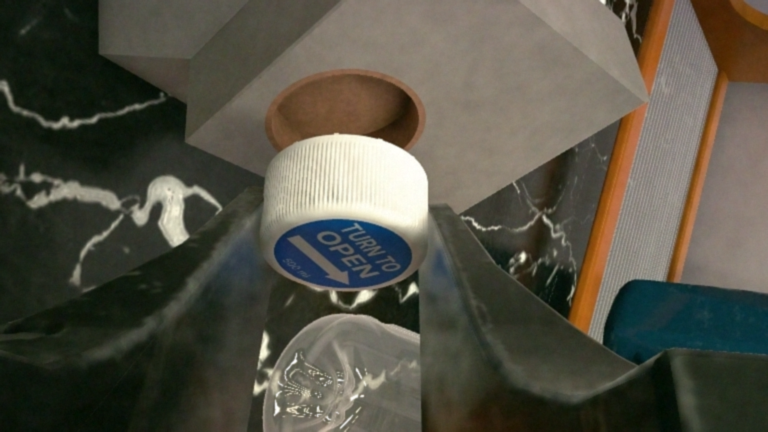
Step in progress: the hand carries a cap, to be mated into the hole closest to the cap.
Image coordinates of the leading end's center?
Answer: (346, 183)
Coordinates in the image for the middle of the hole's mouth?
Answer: (345, 125)
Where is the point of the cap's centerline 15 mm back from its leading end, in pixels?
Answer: (343, 252)
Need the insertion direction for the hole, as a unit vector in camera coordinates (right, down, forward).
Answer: [-0.08, -0.83, 0.54]
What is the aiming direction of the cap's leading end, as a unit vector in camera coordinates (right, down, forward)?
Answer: [0.02, -0.84, 0.54]
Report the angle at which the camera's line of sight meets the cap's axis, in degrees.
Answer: 55°
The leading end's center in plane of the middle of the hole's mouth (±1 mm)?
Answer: no
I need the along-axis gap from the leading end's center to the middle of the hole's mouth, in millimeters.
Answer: 21.9 mm
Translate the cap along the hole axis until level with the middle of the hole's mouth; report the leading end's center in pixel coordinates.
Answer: (340, 95)
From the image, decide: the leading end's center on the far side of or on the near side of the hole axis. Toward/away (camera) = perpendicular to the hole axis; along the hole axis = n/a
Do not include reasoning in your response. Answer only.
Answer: near side
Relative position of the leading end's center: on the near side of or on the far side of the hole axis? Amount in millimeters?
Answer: near side, 9.4 mm
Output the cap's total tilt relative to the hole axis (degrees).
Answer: 6°
